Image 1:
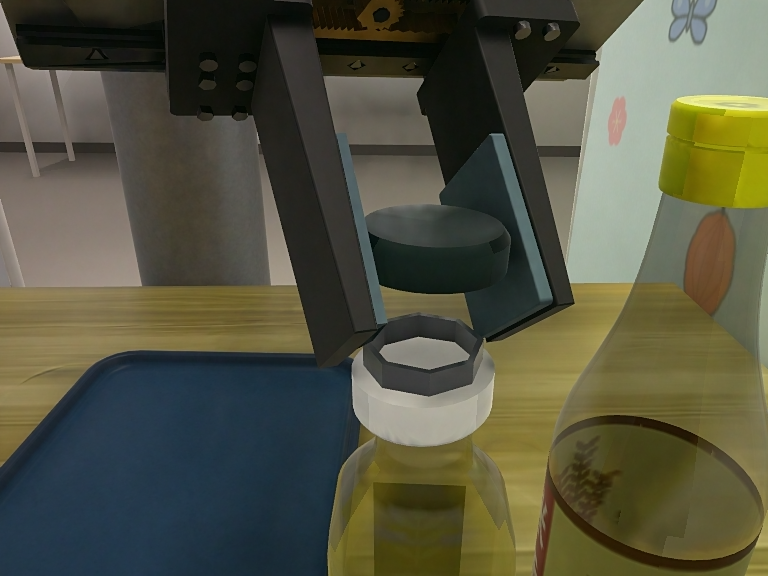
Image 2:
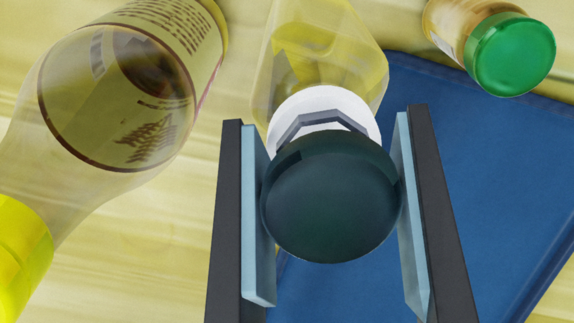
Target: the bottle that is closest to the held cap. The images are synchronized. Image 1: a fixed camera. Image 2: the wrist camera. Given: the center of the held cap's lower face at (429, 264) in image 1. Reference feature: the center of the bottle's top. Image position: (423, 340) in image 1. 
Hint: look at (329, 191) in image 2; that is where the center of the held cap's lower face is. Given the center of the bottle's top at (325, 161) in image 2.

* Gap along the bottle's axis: 19.0 mm
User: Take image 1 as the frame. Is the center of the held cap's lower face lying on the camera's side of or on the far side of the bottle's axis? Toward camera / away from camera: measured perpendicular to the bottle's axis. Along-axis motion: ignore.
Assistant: Camera's side
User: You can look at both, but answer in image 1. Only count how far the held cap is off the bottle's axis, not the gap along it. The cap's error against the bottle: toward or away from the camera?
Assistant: Toward
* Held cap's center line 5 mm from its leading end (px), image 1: (431, 242)
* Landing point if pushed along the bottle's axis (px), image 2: (324, 155)
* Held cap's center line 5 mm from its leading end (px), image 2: (330, 202)
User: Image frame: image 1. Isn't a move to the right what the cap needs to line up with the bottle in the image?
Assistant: No
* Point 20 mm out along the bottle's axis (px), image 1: (426, 257)
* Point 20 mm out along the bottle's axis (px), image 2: (330, 200)
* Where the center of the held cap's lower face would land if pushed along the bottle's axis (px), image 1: (426, 344)
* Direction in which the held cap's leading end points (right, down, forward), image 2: [0.07, -0.45, 0.89]
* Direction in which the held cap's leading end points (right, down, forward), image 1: [-0.06, 0.91, 0.41]
